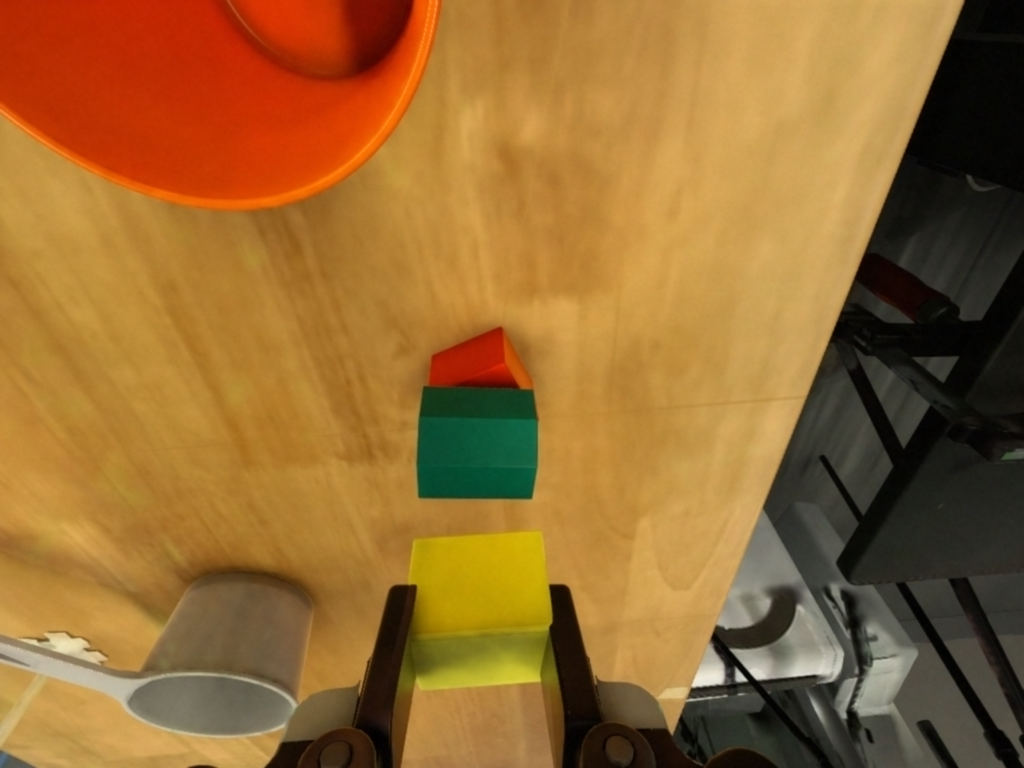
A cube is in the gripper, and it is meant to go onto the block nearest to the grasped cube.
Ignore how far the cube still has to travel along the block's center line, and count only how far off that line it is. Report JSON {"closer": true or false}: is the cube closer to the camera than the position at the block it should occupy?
{"closer": false}

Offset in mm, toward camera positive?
-4.4 mm

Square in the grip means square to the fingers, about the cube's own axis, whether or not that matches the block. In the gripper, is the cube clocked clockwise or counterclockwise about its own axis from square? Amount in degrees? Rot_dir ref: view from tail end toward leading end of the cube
counterclockwise, 6°

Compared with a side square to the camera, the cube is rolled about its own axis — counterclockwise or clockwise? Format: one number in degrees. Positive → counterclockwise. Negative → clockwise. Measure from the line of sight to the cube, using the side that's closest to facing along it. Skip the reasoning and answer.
4

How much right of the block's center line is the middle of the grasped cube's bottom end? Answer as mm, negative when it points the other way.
1.5

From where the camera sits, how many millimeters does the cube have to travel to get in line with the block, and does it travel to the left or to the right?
1.5 mm, to the left

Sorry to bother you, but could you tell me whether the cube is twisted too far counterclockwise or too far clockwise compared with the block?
Counterclockwise

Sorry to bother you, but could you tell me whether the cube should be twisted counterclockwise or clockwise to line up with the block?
Clockwise

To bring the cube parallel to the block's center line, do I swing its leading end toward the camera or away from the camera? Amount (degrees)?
0°

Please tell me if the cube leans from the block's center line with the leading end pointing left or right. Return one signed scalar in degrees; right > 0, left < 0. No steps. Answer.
0
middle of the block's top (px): [476, 483]
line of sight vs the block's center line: 49°

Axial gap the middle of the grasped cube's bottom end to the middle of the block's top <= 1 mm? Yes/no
no
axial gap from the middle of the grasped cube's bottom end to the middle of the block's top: 25.2 mm
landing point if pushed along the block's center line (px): [481, 492]
